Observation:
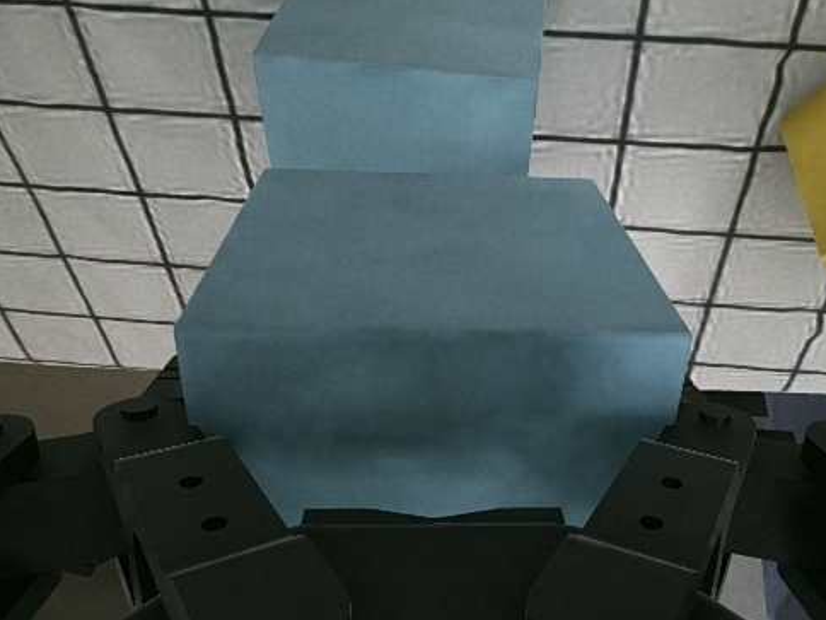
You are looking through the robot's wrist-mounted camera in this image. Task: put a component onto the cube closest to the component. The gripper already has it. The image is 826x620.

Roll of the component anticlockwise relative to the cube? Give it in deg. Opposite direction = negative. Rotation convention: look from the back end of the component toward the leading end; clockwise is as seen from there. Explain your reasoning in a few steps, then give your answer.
Across its leading end, its midline runs from (275,317) to (574,322)
Matched to the cube, that would run from (275,317) to (574,322)
So it's rolled about 0°
=> 0
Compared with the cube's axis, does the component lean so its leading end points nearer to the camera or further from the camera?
further
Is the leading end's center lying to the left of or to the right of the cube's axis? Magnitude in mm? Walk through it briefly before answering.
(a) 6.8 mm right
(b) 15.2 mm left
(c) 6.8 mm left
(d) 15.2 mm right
Leading end at (428,320), cube at (397,188)
Gap along the axis ≈ 48.7 mm
Pushed straight on, it lands at (453,194)
Its miss has a component of 55.9 px to the right
Scale that way ≈ 3.67 px/mm
Offset = 55.9 / 3.67 = 15.2 mm
=> d
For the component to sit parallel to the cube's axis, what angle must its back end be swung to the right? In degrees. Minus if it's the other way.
-5
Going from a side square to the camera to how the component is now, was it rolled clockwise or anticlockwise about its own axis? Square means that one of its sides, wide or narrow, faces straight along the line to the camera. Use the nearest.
clockwise
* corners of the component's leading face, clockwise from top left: (262,166), (593,177), (559,442), (286,442)
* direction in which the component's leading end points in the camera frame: [-0.08, -0.50, 0.86]
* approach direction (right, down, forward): [0.09, -0.74, 0.67]
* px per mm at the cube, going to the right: 3.7
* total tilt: 20 degrees
